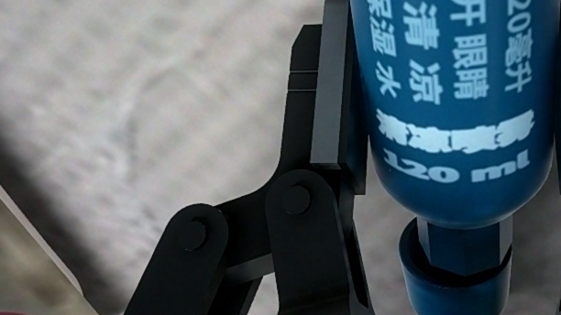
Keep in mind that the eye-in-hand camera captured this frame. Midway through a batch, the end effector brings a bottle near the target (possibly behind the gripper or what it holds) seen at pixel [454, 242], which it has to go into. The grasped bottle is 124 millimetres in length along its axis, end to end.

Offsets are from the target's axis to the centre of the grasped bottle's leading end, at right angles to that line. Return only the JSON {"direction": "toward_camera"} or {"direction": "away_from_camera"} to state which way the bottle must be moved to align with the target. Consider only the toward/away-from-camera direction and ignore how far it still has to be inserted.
{"direction": "away_from_camera"}
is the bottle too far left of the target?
no
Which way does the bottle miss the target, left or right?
right
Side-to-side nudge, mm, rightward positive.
-2.6 mm
